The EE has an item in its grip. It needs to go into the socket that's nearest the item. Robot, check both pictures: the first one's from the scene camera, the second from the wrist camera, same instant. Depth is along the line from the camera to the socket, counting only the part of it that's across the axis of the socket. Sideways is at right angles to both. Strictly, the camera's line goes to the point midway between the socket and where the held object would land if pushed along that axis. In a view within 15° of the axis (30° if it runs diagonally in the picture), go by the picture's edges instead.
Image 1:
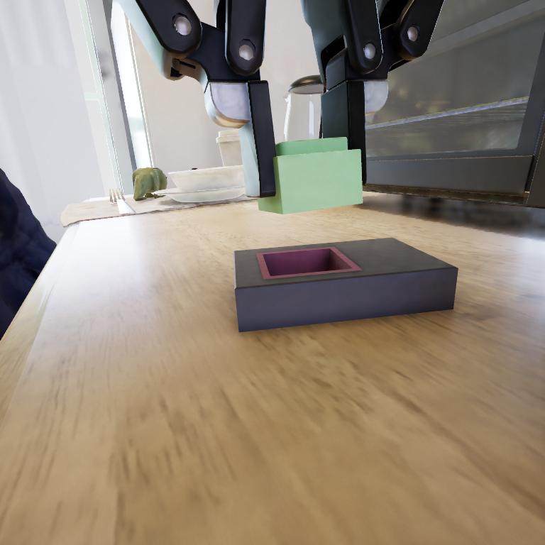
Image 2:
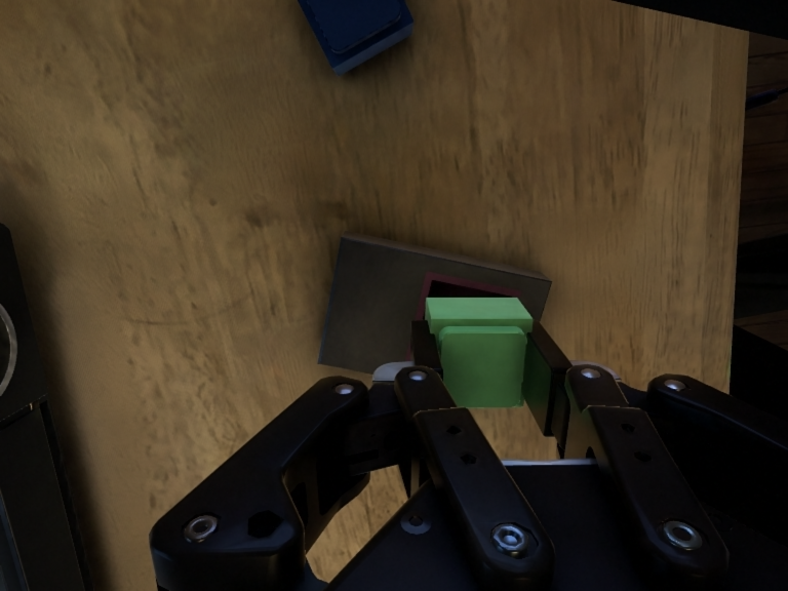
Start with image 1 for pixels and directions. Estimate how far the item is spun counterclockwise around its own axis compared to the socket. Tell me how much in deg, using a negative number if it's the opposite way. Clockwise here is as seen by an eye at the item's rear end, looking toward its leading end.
11
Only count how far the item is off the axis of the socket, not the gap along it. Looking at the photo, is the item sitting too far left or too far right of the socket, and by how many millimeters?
Too far right, 2.0 mm
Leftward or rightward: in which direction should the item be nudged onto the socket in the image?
Leftward
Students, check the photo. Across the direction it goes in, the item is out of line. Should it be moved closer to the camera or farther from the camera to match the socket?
Farther
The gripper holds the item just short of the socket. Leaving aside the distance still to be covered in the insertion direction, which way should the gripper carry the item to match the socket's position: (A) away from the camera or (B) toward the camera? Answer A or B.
A
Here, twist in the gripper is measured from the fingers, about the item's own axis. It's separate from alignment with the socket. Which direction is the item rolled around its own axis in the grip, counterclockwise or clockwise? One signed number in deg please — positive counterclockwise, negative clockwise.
-1
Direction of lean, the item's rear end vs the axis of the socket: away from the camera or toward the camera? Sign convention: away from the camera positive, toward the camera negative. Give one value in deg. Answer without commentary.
3
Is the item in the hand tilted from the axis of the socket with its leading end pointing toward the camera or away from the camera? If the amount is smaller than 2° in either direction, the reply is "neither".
Toward
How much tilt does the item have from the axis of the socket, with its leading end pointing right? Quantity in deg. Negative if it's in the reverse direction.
3
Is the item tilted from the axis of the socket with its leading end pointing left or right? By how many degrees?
Right, 3°
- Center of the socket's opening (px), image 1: (303, 260)
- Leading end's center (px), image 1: (306, 207)
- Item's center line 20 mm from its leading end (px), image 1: (302, 154)
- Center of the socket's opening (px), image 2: (462, 326)
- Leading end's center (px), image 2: (468, 339)
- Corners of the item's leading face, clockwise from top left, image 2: (425, 297), (517, 297), (509, 378), (422, 378)
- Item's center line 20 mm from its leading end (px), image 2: (479, 365)
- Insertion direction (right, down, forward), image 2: [0.00, -0.27, 0.96]
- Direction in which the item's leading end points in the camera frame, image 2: [-0.03, -0.33, 0.94]
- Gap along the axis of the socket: 23.0 mm
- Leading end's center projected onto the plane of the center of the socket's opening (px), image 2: (460, 318)
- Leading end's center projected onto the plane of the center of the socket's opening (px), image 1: (308, 262)
